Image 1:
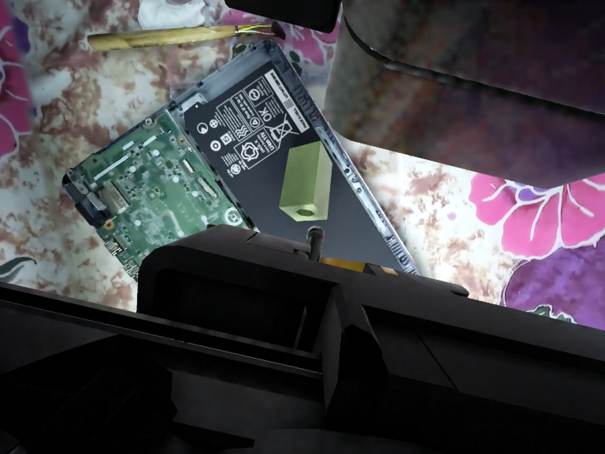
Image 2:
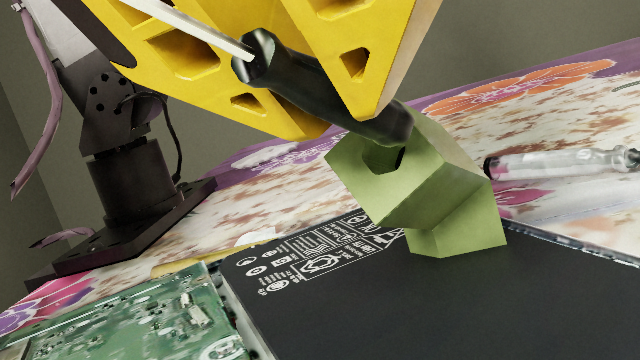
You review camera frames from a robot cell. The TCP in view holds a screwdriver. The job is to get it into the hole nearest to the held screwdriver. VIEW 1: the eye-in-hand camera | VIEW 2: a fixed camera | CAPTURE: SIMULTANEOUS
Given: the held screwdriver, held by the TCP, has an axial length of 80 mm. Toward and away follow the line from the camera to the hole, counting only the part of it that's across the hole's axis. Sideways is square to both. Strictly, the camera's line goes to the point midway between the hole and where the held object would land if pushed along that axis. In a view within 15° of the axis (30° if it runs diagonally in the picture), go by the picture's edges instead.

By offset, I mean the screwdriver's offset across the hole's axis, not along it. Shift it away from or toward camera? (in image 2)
Away
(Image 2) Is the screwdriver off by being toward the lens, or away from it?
Toward the lens, 5 mm.
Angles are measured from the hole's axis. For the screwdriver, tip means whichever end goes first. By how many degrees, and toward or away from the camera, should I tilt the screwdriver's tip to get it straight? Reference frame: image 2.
7 degrees, away from the camera.
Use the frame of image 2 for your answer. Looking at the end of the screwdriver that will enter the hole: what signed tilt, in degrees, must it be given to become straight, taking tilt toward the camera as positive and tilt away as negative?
-7°
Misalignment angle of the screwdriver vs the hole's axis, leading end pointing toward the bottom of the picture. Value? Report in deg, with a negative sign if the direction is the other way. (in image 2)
1
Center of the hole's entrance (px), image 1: (305, 213)
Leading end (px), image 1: (317, 227)
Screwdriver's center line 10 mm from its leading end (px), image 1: (313, 243)
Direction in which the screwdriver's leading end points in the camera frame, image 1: [0.21, -0.89, 0.40]
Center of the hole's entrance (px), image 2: (383, 152)
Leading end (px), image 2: (398, 128)
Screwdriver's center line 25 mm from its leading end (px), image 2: (339, 98)
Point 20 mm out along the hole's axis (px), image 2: (347, 139)
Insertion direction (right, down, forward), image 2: [0.47, 0.09, 0.88]
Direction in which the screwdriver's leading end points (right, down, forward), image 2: [0.56, 0.16, 0.81]
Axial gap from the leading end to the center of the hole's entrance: 10 mm
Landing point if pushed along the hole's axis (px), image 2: (412, 134)
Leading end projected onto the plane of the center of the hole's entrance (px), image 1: (318, 213)
